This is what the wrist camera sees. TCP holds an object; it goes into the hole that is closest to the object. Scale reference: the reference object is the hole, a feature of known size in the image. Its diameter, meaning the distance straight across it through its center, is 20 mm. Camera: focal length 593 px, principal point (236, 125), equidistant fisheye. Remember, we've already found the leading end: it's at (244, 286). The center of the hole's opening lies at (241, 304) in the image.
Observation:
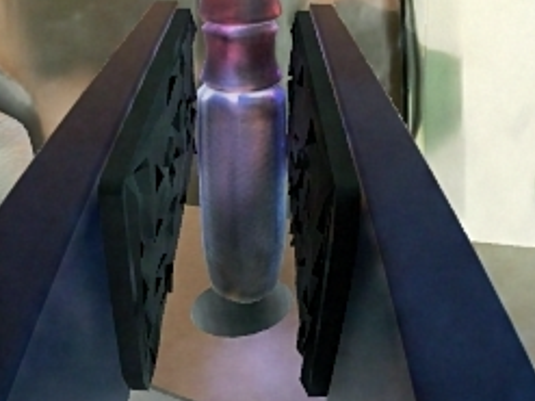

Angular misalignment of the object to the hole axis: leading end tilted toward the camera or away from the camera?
away

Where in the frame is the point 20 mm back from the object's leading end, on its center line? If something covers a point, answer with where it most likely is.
(243, 190)

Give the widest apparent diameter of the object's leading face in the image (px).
67

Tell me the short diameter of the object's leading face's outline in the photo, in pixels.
39

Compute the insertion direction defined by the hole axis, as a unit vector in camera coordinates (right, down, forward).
[0.17, 0.94, 0.31]

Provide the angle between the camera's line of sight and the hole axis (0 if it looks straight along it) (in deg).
55

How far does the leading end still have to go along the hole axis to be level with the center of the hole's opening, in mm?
5.9 mm

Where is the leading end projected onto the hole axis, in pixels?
(236, 280)

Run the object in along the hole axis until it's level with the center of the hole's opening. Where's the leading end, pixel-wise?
(249, 311)
